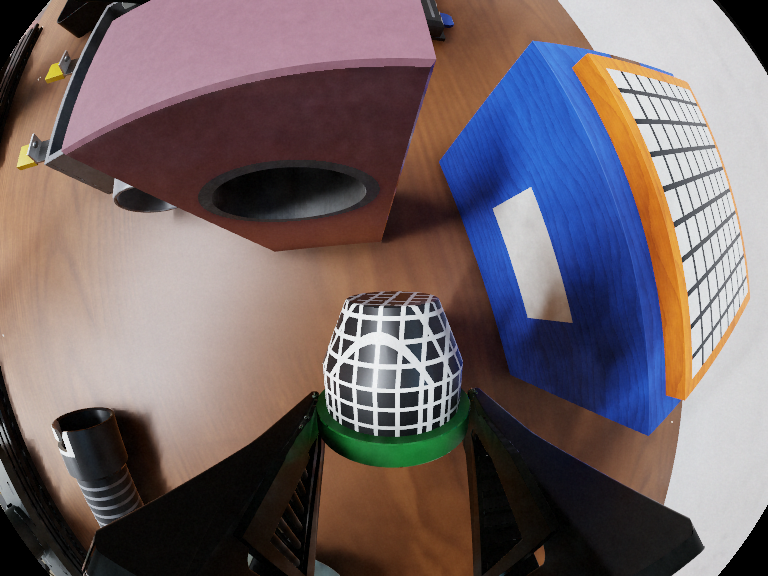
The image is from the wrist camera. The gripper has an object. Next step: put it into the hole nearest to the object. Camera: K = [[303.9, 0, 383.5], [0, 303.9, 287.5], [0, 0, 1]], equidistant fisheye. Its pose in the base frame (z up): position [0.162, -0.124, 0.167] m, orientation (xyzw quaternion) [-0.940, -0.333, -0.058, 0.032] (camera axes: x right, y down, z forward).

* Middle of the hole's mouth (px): (288, 199)
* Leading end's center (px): (392, 297)
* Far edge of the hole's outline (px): (299, 218)
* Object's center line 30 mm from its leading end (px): (392, 398)
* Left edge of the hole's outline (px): (217, 208)
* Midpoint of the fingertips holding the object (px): (392, 409)
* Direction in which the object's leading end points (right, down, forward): [-0.01, -0.99, -0.13]

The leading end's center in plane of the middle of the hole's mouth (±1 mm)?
No
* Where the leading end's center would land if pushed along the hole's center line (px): (382, 188)
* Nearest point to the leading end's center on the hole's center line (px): (294, 305)

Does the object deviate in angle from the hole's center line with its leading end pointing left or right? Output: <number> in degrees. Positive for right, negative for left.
3

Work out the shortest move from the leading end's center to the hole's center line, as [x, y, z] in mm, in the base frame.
[-19.1, -18.4, -3.8]

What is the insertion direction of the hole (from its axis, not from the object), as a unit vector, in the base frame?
[-0.69, 0.72, 0.00]

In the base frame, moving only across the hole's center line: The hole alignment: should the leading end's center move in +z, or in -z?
-z

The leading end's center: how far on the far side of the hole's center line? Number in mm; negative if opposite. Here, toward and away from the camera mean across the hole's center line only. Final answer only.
-4.0

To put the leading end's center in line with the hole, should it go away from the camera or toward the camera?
Away

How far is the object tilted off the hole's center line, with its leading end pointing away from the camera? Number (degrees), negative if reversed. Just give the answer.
-9

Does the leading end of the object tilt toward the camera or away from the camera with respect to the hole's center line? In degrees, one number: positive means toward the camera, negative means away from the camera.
9
